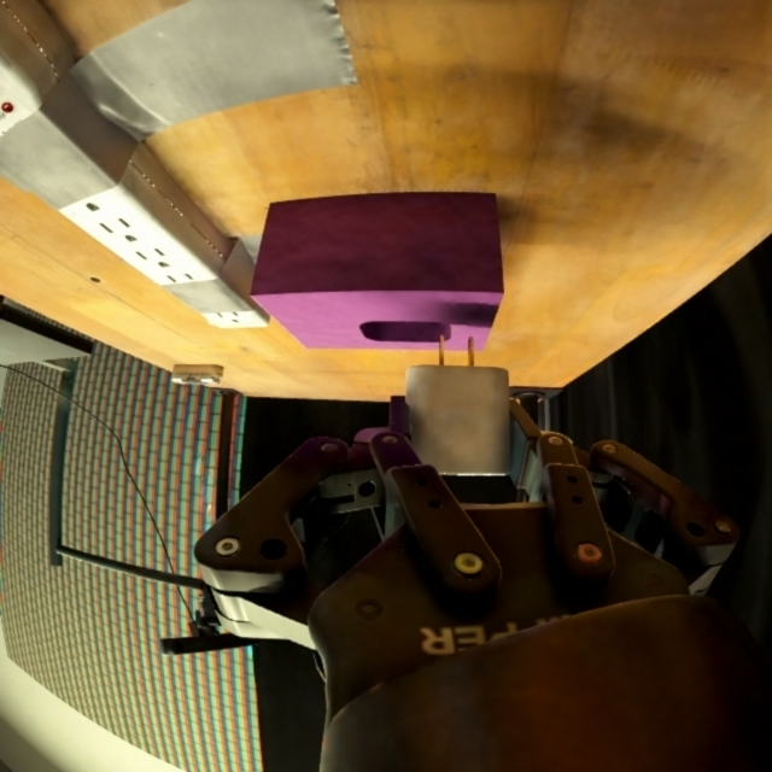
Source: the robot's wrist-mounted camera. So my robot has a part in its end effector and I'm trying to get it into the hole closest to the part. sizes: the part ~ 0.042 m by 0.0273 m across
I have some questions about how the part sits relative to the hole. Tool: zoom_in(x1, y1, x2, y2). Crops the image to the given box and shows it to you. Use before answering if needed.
zoom_in(250, 140, 660, 550)
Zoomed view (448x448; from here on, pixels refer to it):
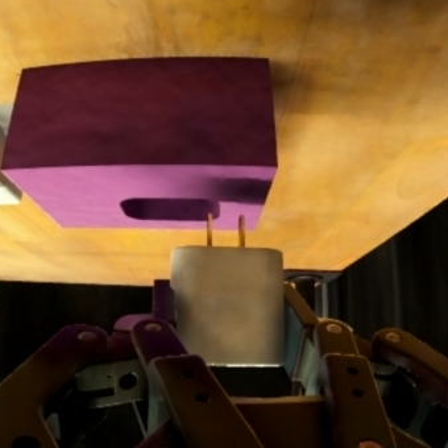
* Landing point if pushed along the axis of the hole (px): (225, 188)
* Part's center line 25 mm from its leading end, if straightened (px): (224, 278)
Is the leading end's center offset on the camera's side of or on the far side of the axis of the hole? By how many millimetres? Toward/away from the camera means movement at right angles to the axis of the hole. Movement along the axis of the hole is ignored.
27.9 mm to the camera's side
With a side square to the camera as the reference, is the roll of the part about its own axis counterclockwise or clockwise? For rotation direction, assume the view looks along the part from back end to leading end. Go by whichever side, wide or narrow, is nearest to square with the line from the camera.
Clockwise
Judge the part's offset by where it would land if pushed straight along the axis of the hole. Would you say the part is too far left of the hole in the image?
No
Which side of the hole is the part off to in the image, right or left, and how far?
Right, 23.2 mm
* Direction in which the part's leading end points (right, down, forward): [0.04, -0.98, 0.20]
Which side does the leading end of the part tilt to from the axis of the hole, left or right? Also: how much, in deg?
1° left
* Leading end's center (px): (225, 215)
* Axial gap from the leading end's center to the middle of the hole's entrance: 11.3 mm
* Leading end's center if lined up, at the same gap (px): (169, 233)
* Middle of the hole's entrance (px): (170, 210)
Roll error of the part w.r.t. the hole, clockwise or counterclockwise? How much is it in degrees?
5° clockwise
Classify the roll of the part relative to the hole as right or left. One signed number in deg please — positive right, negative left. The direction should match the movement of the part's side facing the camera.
5
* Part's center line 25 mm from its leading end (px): (225, 278)
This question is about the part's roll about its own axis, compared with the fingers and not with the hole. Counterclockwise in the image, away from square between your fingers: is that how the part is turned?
Yes
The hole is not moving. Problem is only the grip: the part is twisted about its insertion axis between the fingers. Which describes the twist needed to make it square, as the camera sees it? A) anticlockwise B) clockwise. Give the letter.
B
